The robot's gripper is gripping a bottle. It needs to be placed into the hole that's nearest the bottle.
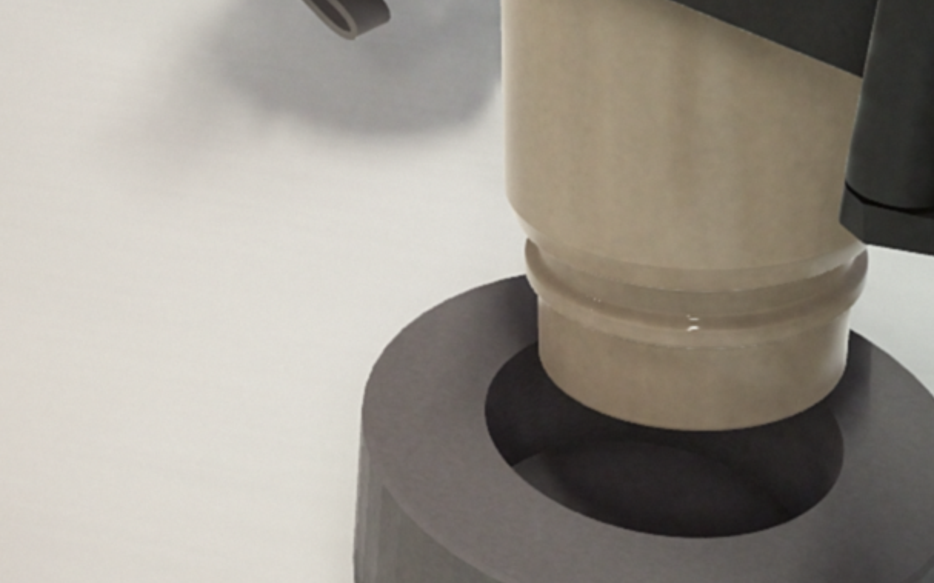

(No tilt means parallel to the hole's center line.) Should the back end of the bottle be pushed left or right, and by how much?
Right, 6°

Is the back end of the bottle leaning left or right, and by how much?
Left, 6°

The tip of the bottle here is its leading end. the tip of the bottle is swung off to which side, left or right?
right

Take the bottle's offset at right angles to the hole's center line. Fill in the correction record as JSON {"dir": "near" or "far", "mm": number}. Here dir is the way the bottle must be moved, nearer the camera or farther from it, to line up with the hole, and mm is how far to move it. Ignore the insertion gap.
{"dir": "near", "mm": 14.3}

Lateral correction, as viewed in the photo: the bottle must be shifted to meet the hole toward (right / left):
Left

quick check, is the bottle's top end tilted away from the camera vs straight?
yes

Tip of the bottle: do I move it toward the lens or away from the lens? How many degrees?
Away from the lens, 3°
